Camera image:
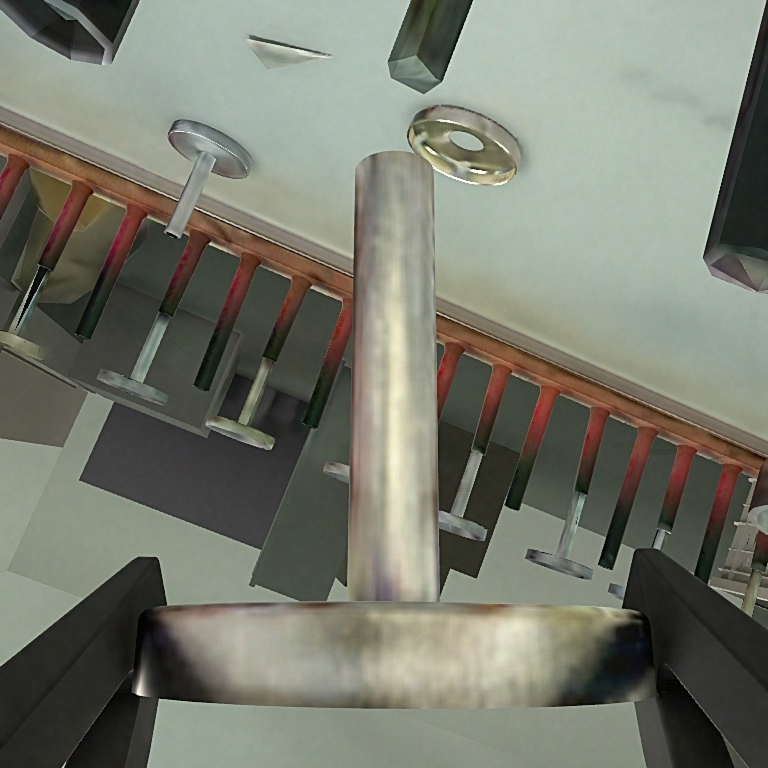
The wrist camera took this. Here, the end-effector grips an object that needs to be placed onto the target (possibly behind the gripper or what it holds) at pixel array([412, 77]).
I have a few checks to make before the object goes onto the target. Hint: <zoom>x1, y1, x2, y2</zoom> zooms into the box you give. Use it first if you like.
<zoom>200, 0, 560, 360</zoom>
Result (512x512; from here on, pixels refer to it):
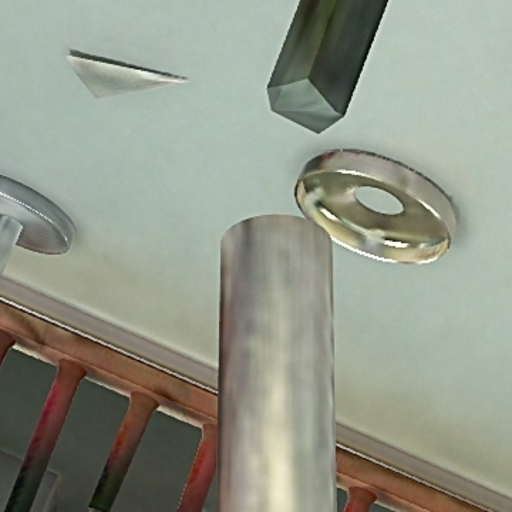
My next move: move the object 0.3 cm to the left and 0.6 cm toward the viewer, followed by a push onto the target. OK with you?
Not yet. Tilt the object's rear end 19.1° to the left and 11.0° away from the viewer, pivoting on its leading end. Then make that move, and slide it straight on.
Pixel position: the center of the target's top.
(301, 110)
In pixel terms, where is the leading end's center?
(276, 246)
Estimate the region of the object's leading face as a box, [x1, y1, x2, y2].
[220, 214, 332, 275]
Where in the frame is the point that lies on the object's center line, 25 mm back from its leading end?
(276, 456)
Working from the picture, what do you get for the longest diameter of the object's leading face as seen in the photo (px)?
112 px
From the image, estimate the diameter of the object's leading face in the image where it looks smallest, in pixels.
61 px
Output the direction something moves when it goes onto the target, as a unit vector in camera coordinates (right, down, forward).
[0.36, -0.92, 0.17]
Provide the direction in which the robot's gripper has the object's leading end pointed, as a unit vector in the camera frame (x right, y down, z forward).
[0.01, -0.95, 0.30]
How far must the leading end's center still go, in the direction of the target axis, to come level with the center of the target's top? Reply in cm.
1.3 cm
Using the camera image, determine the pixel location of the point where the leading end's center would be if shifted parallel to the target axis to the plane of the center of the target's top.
(317, 146)
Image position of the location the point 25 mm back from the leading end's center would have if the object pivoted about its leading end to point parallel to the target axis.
(192, 450)
